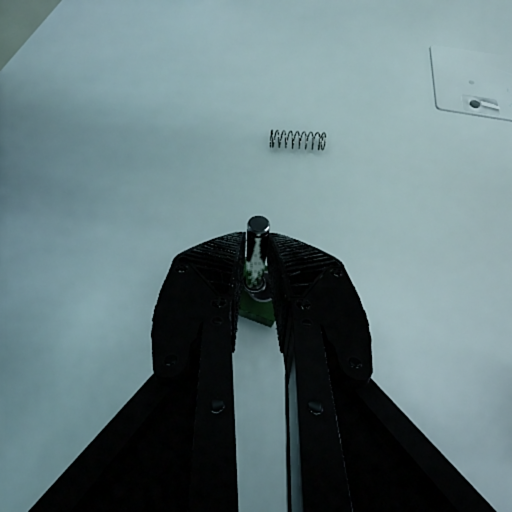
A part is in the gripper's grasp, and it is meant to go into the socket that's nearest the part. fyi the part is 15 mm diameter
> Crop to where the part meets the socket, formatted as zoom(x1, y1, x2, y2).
zoom(210, 220, 310, 320)
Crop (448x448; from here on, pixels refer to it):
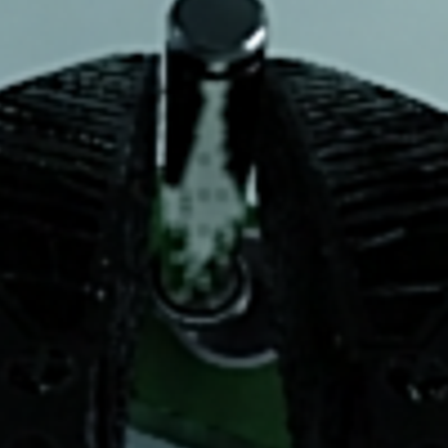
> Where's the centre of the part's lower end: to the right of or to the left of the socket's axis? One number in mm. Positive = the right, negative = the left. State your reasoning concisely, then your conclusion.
Leading end at [198, 285], socket at [237, 295]
Gap along the axis ≈ 3.5 mm
Pushed straight in, it lands at [197, 292]
Its miss has a component of 40.3 px to the left
Scale that way ≈ 6.9 px/mm
Offset = 40.3 / 6.9 = 5.8 mm
=> -5.8
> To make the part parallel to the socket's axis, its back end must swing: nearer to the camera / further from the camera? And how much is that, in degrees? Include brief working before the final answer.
Leading end at [198, 285]
50 mm back along its center line: [215, 60]
If it were straight, that would be at [210, 145]
The difference has a component of 89.7 px further from the camera
At about 8.52 px/mm, that's 89.7 / 8.52 = 10.5 mm
Its back end leans asin(10.5 / 50) = 12° that way, so its leading end points nearer to the camera
=> nearer, 12°
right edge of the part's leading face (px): [250, 293]
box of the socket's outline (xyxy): [174, 236, 300, 357]
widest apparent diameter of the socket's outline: 127 px
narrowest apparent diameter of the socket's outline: 121 px
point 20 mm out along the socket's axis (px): [246, 252]
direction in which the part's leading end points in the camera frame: [-0.04, 0.57, 0.82]
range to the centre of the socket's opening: 17.5 cm
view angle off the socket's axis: 17°
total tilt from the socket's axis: 12°
